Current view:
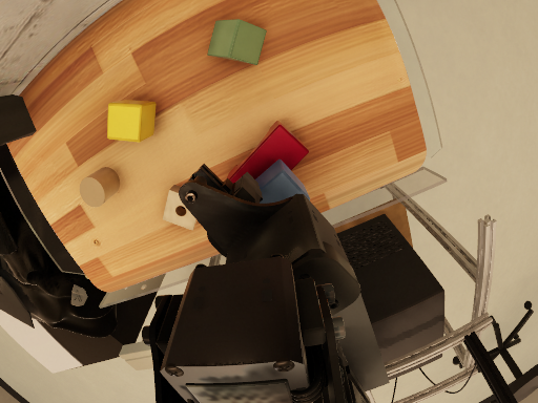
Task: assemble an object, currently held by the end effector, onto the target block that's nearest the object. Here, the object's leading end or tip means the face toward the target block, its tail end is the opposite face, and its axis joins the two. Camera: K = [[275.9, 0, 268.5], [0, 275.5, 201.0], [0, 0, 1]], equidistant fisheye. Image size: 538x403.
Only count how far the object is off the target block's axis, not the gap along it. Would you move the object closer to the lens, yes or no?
Yes
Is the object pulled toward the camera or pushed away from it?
pushed
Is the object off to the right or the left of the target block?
It's off to the left.
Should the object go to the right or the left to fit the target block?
It should go to the right.
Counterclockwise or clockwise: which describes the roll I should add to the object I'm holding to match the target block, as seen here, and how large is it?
Counterclockwise, 5.8°.
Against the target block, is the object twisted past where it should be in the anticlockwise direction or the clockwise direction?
clockwise
